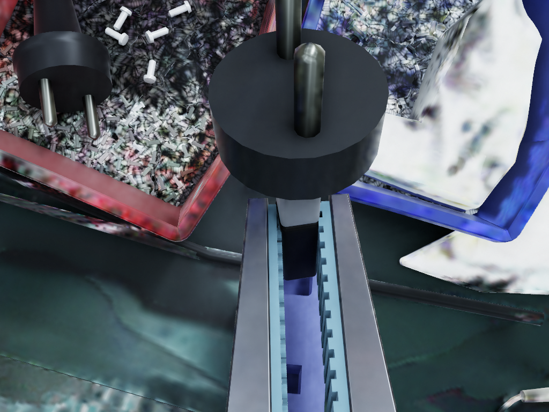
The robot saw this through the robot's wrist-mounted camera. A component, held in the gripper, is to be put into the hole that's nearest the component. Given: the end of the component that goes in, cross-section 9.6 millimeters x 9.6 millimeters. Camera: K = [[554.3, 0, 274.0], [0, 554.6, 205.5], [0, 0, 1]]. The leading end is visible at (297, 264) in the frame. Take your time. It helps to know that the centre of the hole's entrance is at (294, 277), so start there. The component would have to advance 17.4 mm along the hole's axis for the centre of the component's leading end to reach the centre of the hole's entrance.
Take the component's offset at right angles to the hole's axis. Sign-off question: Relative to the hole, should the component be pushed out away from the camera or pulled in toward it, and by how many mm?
Out away from the camera, 3 mm
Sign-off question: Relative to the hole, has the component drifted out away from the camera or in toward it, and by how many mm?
In toward the camera, 3 mm
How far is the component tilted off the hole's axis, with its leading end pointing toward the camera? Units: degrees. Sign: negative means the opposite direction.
+4
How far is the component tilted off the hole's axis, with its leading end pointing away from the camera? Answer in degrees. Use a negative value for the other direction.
-4
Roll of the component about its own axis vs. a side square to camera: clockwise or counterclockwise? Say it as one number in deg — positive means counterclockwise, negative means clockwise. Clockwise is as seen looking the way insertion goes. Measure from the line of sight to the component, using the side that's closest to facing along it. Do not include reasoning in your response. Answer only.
+10
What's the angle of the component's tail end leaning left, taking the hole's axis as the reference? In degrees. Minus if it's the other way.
+5
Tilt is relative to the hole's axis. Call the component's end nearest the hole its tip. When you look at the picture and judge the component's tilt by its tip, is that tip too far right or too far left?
The tip is too far right.
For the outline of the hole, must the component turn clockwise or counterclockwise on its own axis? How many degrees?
13° clockwise
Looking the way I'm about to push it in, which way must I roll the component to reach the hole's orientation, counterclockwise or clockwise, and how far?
Clockwise, 13°.
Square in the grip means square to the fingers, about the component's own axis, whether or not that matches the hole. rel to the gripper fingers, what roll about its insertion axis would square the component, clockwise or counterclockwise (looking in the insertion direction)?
clockwise
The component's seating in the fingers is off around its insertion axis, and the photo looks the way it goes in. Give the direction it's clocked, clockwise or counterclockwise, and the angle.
counterclockwise, 7°
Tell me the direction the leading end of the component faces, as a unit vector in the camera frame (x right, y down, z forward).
[0.03, 0.55, 0.83]
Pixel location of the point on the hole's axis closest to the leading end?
(298, 255)
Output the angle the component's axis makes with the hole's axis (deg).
6
